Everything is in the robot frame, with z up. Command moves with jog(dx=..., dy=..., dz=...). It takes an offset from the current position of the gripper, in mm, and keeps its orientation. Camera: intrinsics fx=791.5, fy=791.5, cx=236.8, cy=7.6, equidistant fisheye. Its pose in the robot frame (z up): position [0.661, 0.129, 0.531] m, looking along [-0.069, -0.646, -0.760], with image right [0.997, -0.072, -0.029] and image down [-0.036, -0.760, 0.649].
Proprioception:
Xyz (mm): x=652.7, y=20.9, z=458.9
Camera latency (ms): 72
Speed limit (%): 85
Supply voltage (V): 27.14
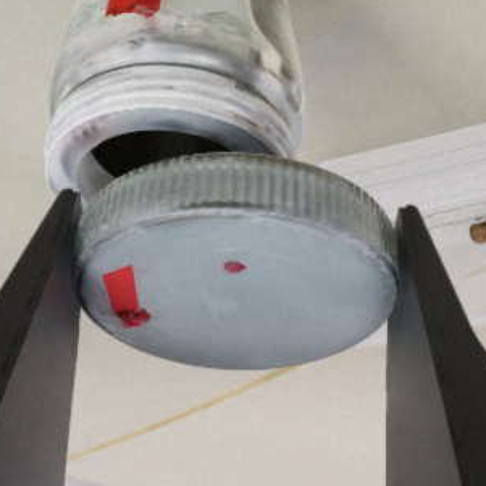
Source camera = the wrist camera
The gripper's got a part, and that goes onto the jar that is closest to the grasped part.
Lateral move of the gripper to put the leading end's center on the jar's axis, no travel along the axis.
jog(dx=-13.1, dy=-1.5, dz=0.0)

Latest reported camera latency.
72 ms

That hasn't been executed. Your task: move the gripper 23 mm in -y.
jog(dx=0.0, dy=-23.0, dz=0.0)
